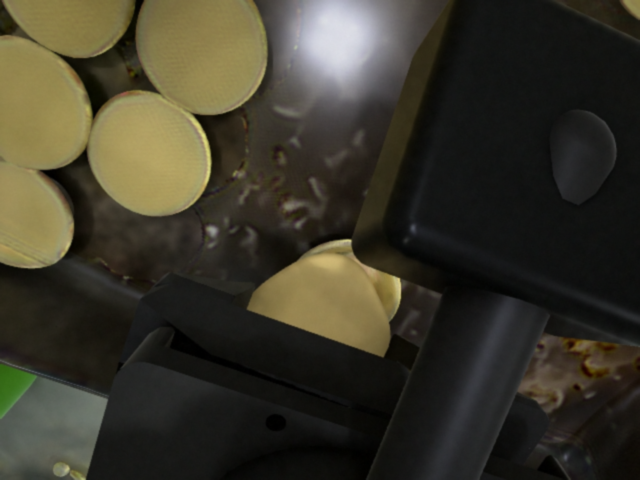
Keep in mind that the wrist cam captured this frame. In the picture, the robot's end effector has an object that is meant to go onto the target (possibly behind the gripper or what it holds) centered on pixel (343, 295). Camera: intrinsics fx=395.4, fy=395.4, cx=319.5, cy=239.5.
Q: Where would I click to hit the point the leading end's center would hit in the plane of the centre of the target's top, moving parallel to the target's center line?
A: [320, 316]

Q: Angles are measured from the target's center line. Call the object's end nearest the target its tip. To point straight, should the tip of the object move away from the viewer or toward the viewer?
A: toward

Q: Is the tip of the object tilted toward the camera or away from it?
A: away

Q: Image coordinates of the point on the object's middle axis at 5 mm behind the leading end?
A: [319, 327]

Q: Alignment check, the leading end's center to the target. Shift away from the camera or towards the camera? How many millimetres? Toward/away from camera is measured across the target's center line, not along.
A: Towards, 11 mm

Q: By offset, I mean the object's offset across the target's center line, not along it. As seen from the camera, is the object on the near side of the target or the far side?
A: far

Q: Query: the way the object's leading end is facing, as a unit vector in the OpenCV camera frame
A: [0.01, -0.29, 0.96]

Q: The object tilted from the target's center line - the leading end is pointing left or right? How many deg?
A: Left, 0.6°

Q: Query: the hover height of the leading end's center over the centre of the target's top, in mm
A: 5 mm

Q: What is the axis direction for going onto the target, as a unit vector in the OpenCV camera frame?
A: [0.02, -0.34, 0.94]

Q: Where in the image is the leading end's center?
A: [320, 322]

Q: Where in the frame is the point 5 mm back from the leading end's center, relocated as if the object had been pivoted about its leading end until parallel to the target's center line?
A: [319, 328]

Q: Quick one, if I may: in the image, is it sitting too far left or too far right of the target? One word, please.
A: left
